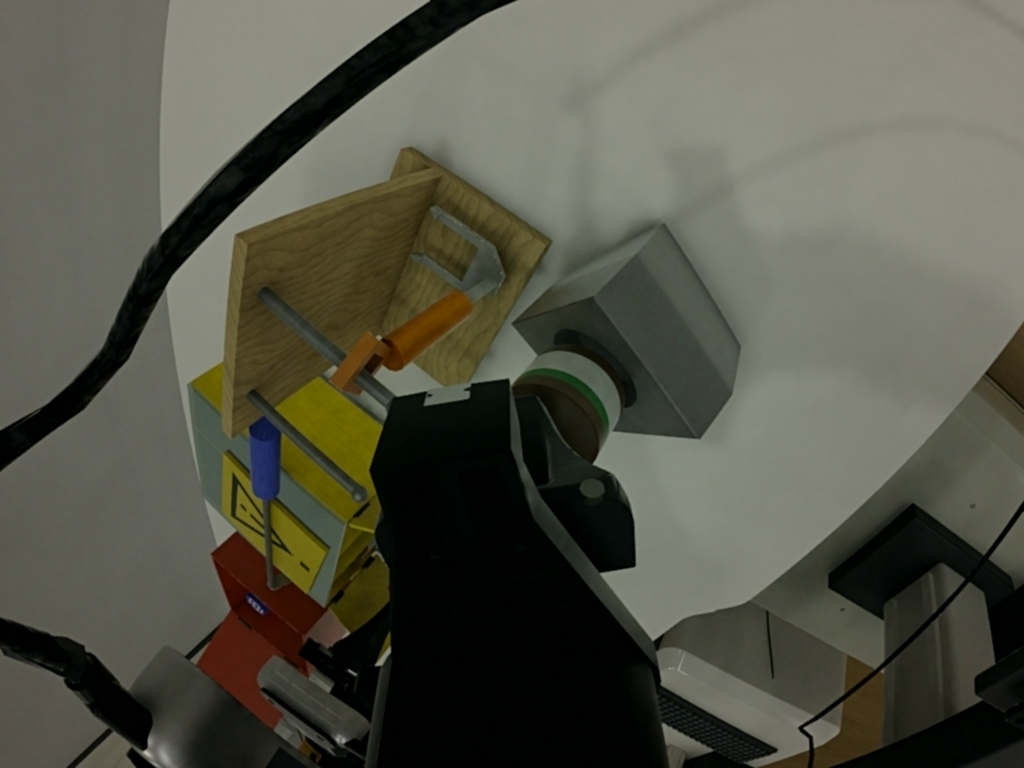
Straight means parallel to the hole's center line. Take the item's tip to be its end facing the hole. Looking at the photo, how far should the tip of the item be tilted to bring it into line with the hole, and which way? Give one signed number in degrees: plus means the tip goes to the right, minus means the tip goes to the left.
4.7°
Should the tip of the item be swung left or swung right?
It should be swung right.
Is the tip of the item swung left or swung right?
It's swung left.
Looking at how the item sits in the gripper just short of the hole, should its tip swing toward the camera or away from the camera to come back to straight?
Its tip should swing 28.2° toward the camera.
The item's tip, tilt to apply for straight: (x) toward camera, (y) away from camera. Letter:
x
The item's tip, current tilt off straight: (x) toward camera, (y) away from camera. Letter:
y
